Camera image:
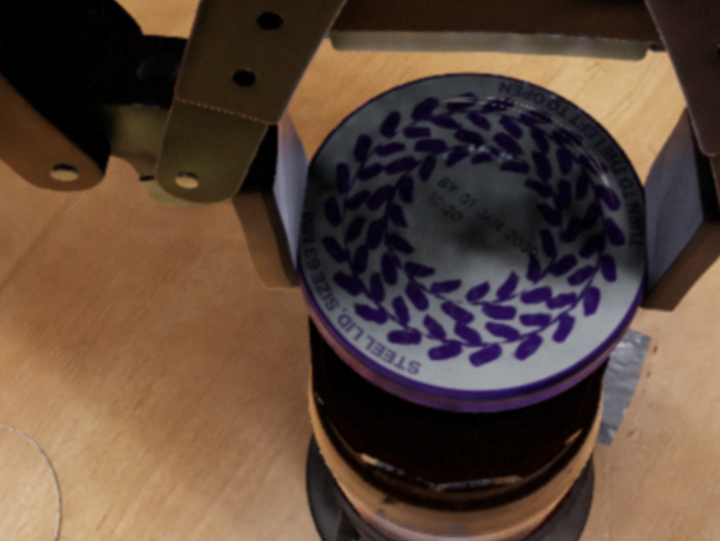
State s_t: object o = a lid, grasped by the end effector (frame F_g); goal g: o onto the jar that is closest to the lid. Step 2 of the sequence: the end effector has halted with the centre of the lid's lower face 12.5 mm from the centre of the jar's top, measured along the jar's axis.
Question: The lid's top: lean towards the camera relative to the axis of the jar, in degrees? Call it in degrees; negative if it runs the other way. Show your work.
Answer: If it were straight, the lid would be seen about 29° from end-on
It's seen about 23° from end-on
Its top leans 29 - 23 = 6° nearer to the camera, so its lower end points further from the camera
=> +6
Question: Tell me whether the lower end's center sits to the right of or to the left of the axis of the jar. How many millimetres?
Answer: right, 1.6 mm
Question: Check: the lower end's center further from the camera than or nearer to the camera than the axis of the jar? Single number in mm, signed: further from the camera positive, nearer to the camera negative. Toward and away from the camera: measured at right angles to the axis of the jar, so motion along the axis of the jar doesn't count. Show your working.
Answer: Lower end at [472, 238], jar at [458, 334]
Gap along the axis ≈ 12.5 mm
Pushed straight on, it lands at [470, 268]
Its miss has a component of 66.9 px further from the camera
Scale that way ≈ 4.53 px/mm
Offset = 66.9 / 4.53 = 14.8 mm
=> +14.8
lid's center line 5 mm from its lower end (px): [473, 227]
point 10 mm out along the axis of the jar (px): [459, 314]
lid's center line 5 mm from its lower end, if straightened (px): [473, 225]
